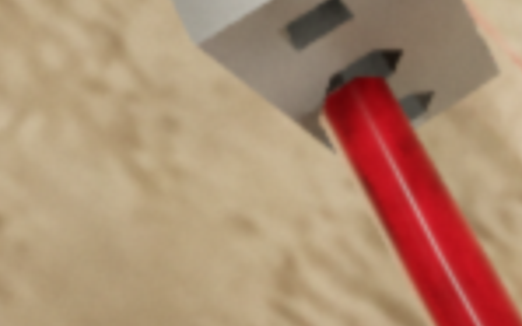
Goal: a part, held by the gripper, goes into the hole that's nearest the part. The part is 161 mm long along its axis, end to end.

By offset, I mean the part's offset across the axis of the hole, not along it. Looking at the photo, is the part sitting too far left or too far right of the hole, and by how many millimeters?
Too far left, 3 mm

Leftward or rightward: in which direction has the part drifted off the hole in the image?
Leftward
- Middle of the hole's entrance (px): (363, 75)
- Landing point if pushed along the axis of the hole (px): (347, 89)
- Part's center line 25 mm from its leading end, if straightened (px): (443, 268)
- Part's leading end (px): (348, 92)
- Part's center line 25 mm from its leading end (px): (444, 267)

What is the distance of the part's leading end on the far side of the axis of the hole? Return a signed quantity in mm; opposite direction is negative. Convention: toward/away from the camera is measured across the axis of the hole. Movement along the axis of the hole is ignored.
2
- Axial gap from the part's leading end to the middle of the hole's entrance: 0 mm

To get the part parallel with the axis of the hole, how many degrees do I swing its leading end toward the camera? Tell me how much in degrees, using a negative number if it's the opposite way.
-0.6
